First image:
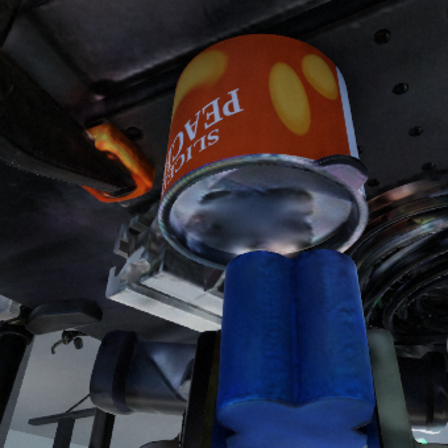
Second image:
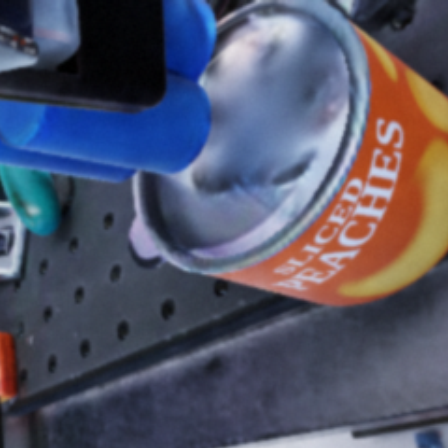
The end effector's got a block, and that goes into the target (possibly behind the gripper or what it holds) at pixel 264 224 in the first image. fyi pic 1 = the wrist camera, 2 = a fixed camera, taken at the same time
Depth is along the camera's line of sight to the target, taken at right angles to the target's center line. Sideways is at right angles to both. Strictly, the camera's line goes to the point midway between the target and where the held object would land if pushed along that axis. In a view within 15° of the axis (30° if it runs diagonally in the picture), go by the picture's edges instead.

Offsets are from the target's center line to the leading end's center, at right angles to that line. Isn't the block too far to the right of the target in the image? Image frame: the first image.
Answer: Yes

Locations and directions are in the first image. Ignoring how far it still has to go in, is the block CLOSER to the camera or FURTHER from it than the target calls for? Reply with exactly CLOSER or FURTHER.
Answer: FURTHER

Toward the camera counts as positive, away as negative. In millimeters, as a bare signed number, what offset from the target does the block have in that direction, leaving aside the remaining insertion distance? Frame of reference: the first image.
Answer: -4.8

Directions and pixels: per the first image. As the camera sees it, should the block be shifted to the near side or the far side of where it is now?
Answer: the near side

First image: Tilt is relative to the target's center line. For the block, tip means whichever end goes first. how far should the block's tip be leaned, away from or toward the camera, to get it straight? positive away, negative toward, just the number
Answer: -8°

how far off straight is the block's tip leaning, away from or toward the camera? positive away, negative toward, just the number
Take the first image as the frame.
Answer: +8°
